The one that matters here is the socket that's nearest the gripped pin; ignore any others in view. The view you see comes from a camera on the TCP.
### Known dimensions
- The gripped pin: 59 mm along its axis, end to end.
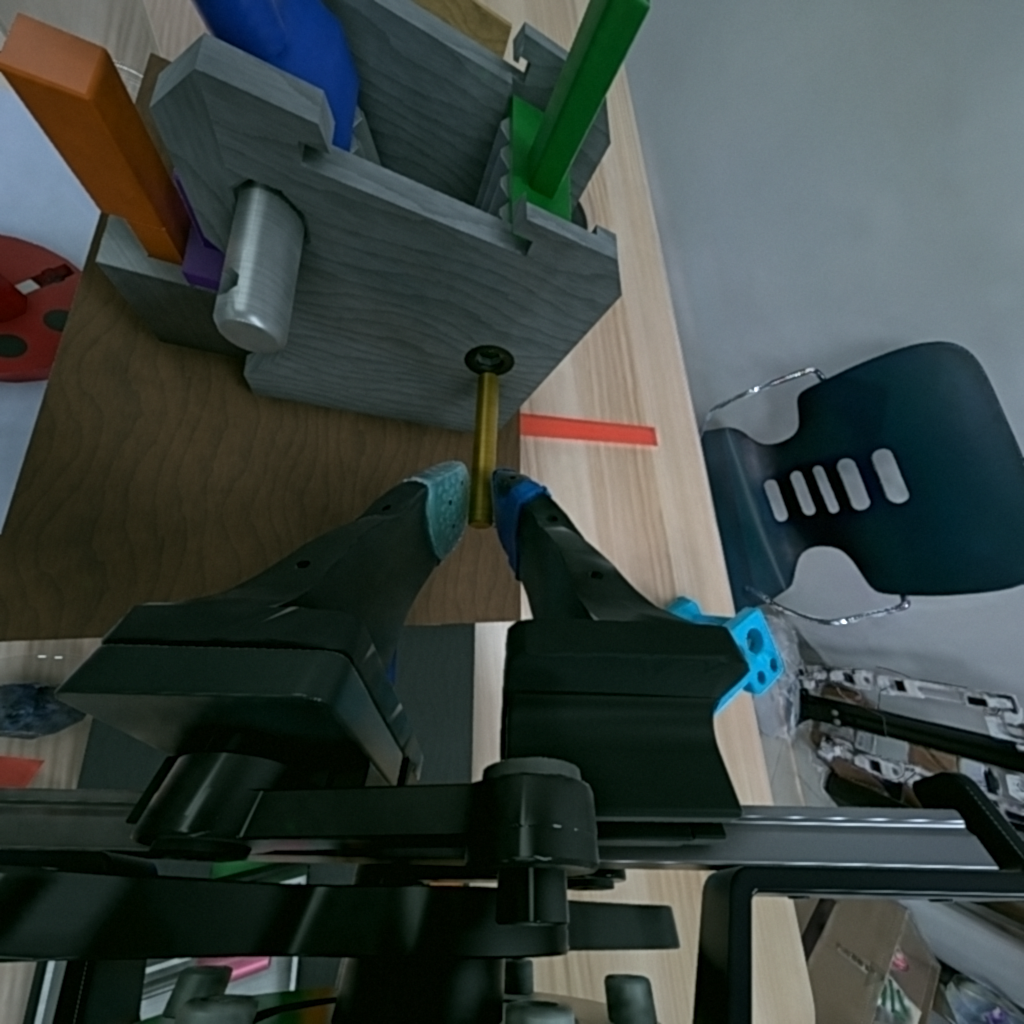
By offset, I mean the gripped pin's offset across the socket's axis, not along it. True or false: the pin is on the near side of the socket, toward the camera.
False

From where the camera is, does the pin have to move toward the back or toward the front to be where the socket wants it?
front

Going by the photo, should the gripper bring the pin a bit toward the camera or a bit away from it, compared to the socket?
A bit toward the camera, 9.3 mm.

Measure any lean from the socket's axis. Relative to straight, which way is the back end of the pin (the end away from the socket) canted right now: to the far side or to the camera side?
Camera side

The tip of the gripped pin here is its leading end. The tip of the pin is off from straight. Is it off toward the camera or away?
away

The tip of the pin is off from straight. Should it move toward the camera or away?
toward
